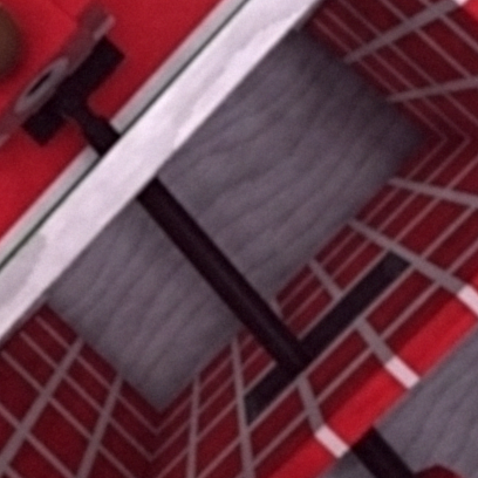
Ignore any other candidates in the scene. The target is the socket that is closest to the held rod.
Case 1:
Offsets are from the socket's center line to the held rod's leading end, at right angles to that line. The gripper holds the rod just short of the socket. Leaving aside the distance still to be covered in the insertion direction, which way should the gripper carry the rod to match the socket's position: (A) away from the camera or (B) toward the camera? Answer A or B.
B
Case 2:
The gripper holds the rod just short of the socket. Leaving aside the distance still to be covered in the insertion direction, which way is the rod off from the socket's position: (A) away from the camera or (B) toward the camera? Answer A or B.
A
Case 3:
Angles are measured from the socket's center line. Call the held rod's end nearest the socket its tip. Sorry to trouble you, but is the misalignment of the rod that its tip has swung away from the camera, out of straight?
Yes
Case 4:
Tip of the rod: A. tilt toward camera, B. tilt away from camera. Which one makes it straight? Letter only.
A
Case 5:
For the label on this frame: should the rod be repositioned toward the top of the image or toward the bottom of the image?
Bottom
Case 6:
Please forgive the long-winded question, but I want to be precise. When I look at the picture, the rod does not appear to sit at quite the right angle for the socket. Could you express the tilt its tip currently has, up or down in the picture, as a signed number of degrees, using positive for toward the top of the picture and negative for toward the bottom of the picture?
+6°
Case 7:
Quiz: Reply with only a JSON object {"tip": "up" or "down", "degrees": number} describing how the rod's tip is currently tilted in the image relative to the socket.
{"tip": "up", "degrees": 6}
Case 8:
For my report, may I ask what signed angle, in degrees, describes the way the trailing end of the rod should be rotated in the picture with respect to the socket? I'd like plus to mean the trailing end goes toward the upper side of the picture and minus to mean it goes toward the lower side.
+6°
